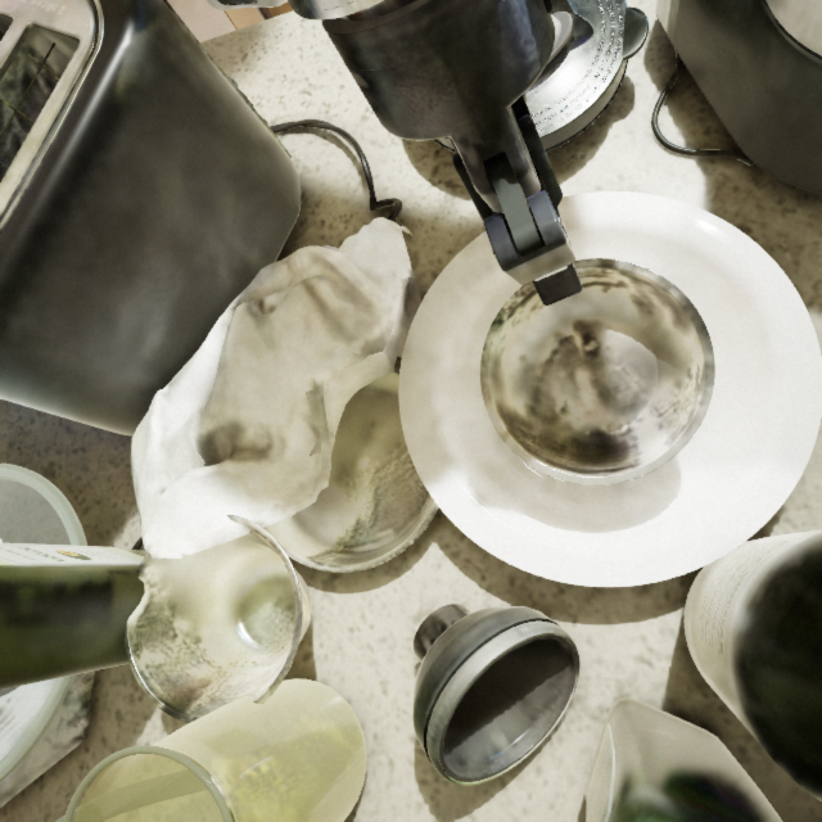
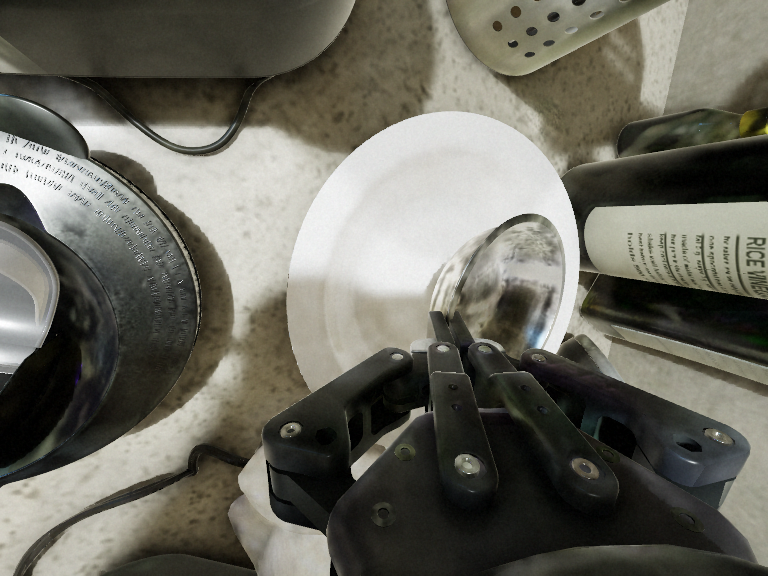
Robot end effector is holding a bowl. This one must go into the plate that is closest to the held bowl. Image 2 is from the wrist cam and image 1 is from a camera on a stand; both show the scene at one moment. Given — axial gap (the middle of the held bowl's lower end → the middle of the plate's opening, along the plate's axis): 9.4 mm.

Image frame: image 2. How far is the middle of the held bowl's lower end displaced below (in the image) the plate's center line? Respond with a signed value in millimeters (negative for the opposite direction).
-0.4

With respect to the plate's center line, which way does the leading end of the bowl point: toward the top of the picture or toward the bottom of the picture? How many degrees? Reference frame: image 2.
Up, 1 deg

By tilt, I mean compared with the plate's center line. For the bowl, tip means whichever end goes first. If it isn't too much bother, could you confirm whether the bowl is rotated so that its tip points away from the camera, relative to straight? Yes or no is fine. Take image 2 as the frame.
No

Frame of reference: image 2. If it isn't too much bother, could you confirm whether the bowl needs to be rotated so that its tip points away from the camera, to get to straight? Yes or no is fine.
Yes

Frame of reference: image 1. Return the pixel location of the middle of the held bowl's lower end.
[594, 373]

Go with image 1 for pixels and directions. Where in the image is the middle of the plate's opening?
[593, 377]

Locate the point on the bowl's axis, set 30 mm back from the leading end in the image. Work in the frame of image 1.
[591, 372]

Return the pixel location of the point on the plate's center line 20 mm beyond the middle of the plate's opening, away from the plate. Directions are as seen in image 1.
[593, 367]

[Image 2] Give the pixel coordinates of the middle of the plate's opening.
[461, 296]

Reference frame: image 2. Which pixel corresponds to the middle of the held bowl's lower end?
[470, 298]

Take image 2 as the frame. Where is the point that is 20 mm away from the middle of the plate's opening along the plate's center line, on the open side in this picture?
[480, 302]

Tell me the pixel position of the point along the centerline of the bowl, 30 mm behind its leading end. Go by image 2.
[511, 313]

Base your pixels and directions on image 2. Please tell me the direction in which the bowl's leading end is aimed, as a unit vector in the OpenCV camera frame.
[-0.58, -0.26, 0.77]

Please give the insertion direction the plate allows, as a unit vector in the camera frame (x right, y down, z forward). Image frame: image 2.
[-0.39, -0.19, 0.90]

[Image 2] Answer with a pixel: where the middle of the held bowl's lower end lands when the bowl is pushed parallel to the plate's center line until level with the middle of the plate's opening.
[462, 295]

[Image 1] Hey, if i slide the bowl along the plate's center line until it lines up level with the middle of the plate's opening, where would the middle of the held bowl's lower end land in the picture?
[594, 378]

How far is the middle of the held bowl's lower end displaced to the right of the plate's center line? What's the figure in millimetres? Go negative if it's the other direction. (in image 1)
0.3
